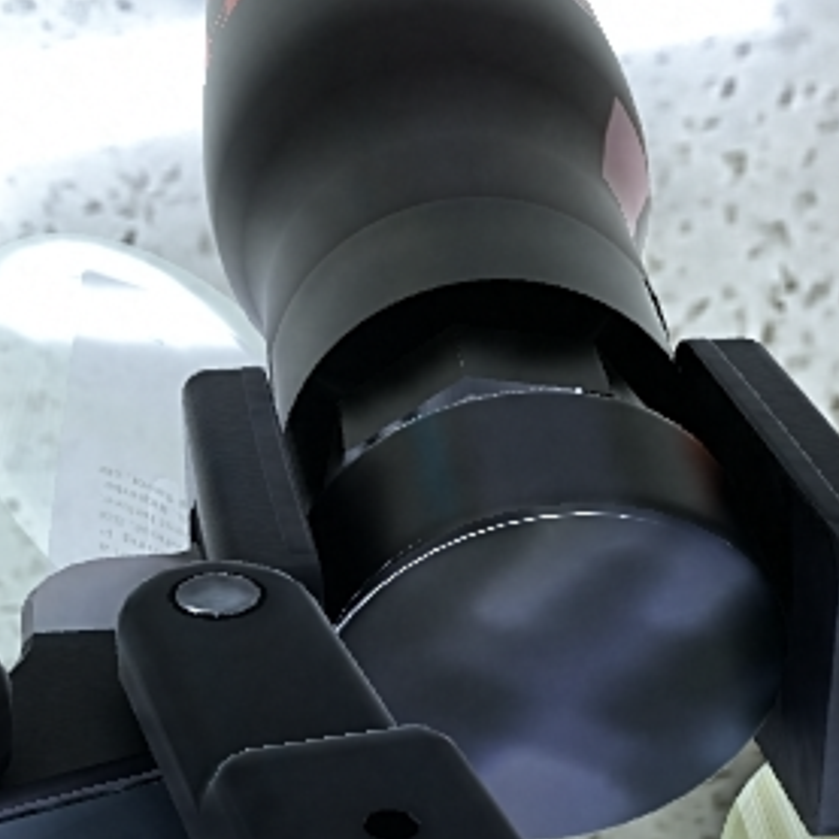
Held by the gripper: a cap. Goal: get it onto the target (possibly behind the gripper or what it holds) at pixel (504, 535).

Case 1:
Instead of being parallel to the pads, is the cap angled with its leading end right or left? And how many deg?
0°
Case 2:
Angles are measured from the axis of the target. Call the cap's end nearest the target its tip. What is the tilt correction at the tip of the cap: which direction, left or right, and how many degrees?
Right, 3°
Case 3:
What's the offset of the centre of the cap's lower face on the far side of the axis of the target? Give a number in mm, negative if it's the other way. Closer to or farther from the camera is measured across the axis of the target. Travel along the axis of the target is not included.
-0.2
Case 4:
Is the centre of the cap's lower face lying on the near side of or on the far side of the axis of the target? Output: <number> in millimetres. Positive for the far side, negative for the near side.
-0.2
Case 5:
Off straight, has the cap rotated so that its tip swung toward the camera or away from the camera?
Toward the camera
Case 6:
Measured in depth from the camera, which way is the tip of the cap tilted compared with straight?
Toward the camera
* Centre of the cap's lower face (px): (511,562)
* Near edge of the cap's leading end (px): (474,390)
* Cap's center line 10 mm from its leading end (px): (541,661)
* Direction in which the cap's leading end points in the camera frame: [-0.02, -0.57, 0.82]
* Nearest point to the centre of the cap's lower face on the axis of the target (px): (510,564)
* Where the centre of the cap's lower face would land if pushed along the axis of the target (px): (505,533)
